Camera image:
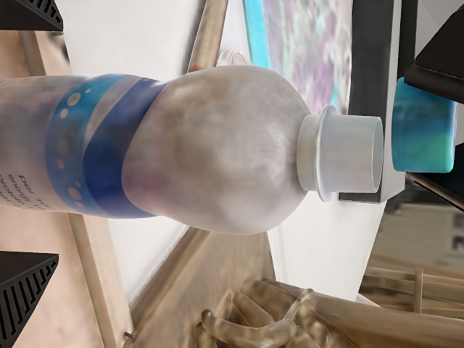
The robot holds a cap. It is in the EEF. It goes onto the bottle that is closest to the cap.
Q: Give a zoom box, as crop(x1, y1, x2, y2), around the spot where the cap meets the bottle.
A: crop(204, 0, 464, 260)
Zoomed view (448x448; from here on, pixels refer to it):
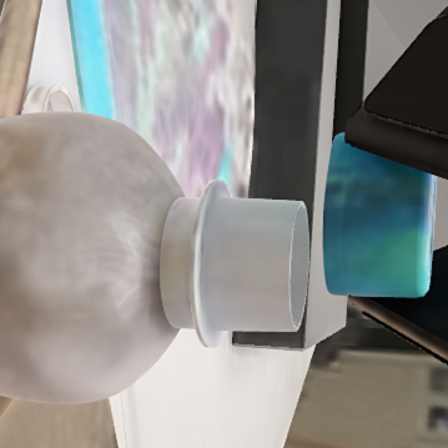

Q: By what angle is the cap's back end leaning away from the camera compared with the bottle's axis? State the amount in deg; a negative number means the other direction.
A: -1

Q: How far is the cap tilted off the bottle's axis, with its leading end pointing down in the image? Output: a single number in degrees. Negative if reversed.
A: 0

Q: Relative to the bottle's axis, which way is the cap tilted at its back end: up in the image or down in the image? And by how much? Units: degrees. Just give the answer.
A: 0 degrees

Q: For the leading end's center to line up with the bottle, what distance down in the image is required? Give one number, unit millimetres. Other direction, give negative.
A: 10

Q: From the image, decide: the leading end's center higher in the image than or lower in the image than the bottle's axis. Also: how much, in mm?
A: 10 mm higher

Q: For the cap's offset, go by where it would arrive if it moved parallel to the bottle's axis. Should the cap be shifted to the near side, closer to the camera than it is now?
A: Yes

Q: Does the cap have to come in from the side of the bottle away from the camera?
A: Yes
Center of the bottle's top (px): (299, 266)
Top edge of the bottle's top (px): (302, 200)
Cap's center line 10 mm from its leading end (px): (391, 215)
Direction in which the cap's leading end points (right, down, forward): [-0.88, -0.06, 0.46]
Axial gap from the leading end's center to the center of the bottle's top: 5 mm
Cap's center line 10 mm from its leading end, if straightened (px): (391, 215)
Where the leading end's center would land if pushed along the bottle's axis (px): (306, 214)
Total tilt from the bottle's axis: 1 degree
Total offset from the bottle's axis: 12 mm
